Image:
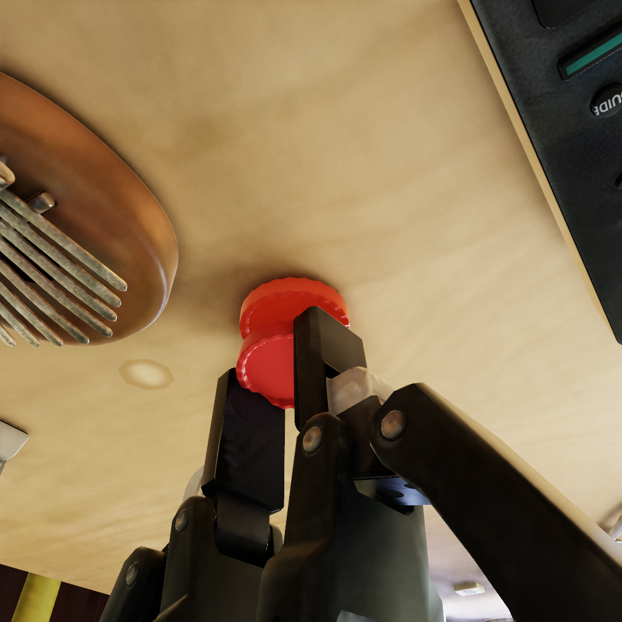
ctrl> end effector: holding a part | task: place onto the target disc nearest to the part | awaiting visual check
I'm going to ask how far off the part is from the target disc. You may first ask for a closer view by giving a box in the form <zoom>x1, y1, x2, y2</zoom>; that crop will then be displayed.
<zoom>200, 250, 430, 480</zoom>
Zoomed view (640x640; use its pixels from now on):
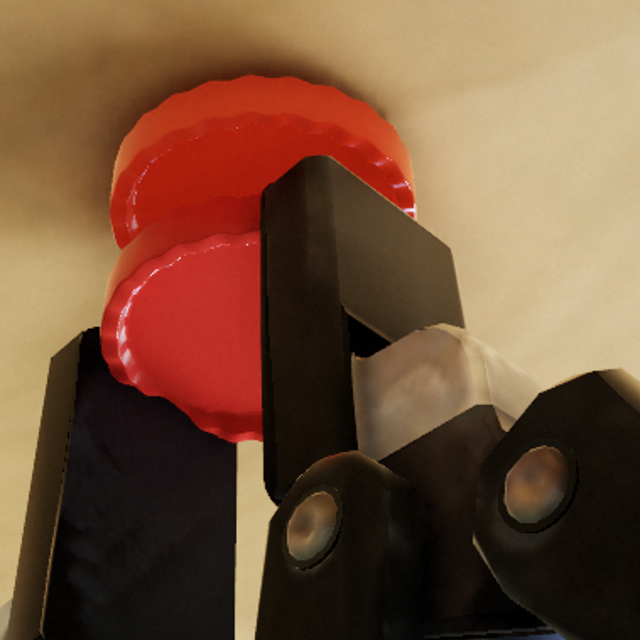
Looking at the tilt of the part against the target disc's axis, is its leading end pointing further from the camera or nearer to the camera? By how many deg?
further, 6.1 deg
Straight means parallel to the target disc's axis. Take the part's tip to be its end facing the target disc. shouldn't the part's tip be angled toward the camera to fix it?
yes
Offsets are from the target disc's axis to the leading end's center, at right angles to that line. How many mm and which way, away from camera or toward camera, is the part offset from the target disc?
8 mm away from the camera.
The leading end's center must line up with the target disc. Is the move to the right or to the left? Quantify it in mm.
right, 1 mm
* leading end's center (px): (257, 304)
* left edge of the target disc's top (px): (108, 223)
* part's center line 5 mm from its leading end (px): (256, 339)
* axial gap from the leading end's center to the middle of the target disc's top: 4 mm
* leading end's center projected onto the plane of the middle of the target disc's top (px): (257, 273)
